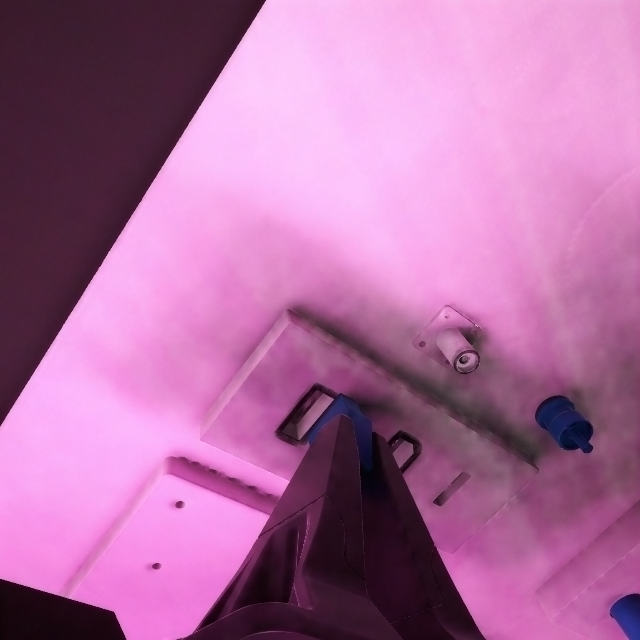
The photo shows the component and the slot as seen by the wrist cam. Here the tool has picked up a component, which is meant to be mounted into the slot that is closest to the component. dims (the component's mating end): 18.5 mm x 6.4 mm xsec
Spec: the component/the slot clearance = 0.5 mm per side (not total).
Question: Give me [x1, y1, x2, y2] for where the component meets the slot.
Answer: [250, 350, 410, 510]
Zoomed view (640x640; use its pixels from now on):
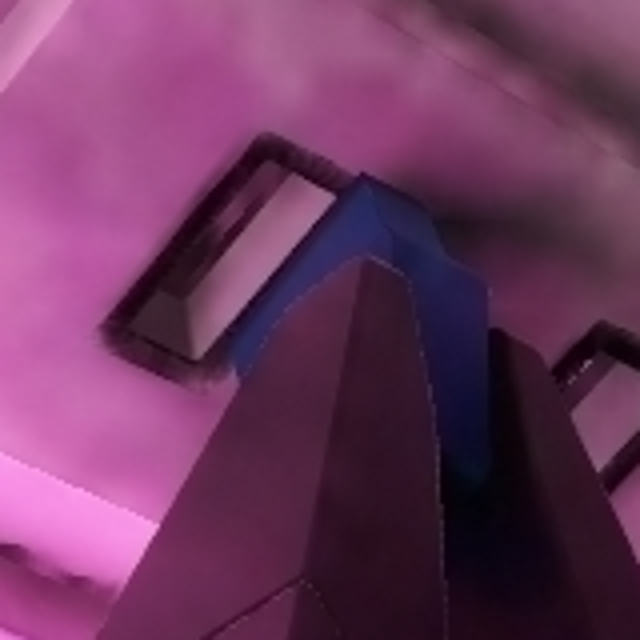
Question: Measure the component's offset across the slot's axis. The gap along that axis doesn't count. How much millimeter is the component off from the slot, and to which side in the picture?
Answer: 7.1 mm to the right
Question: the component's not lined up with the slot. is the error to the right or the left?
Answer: to the right
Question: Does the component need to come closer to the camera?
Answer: Yes.
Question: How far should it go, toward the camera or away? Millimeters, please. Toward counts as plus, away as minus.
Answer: +2.2 mm
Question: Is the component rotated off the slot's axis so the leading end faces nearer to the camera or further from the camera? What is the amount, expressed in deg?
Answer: 1° further
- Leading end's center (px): (325, 272)
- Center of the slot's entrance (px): (231, 265)
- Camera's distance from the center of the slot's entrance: 17.2 cm
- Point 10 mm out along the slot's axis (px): (250, 345)
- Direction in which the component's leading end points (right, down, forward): [-0.17, -0.42, 0.89]
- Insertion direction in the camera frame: [-0.16, -0.44, 0.88]
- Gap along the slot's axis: 1.2 mm
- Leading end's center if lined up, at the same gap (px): (233, 274)
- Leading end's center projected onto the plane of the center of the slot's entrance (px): (323, 263)
